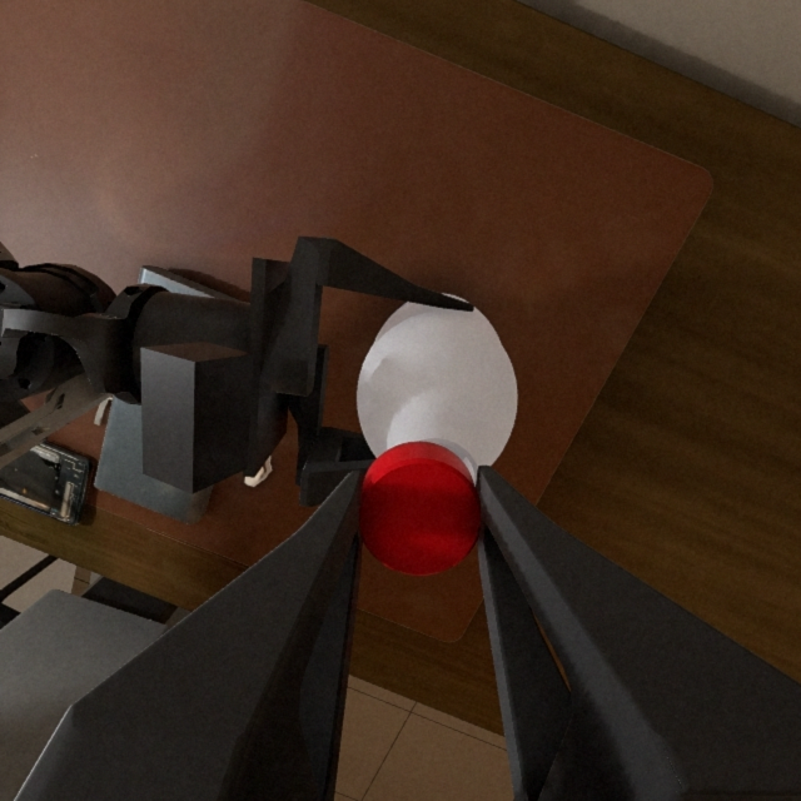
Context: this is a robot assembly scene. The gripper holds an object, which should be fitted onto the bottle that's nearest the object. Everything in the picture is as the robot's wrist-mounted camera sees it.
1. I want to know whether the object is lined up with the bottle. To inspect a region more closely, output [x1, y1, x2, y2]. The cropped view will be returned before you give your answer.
[310, 400, 500, 590]
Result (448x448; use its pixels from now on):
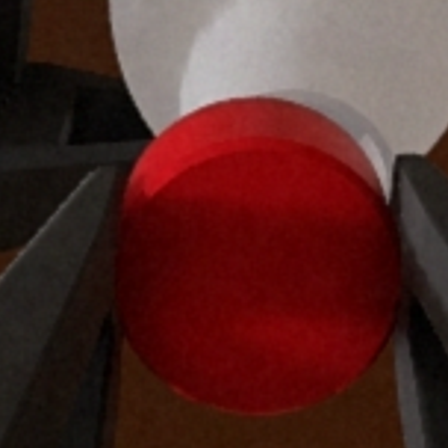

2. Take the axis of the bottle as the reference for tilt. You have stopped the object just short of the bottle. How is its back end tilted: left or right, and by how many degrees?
Right, 4°

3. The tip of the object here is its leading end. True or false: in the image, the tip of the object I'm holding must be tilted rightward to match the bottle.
True

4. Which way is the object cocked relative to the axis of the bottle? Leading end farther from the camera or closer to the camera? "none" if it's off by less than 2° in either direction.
farther

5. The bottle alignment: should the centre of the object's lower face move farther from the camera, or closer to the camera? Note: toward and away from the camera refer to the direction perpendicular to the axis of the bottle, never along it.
closer

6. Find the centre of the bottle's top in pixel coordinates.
(293, 188)

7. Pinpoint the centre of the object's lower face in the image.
(254, 224)

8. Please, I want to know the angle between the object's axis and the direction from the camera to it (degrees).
23°

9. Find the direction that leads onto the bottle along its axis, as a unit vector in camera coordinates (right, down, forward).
[0.08, -0.26, 0.96]

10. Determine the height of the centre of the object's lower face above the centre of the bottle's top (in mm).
2.2 mm

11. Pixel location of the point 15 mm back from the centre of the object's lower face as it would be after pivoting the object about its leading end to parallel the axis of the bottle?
(247, 292)

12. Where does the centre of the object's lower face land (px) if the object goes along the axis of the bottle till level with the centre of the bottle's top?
(254, 216)

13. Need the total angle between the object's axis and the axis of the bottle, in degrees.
6°
